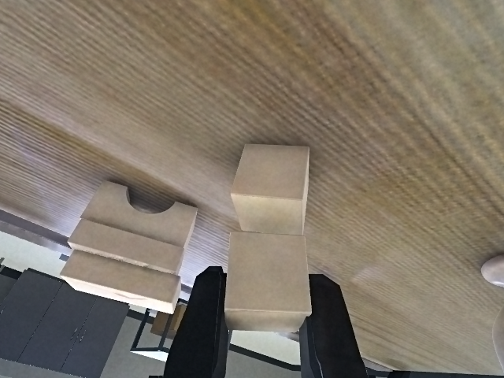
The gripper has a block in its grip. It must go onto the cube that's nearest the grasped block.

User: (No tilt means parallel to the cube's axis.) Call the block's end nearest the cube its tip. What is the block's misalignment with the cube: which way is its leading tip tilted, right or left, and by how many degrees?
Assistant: Left, 9.6 degrees

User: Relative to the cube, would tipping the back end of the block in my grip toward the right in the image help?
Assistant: No

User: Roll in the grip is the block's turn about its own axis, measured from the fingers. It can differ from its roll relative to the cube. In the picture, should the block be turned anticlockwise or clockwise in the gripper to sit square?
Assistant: anticlockwise

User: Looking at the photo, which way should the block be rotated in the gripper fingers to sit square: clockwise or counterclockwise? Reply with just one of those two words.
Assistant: counterclockwise

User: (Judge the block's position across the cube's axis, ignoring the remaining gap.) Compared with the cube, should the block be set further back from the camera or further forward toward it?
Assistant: Further forward

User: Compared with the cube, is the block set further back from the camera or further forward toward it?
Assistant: Further back

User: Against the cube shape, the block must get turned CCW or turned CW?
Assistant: CCW

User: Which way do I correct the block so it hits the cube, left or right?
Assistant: left

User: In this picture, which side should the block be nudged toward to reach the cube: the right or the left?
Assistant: It should be nudged toward the left.

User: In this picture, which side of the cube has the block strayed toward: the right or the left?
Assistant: It has strayed toward the right.
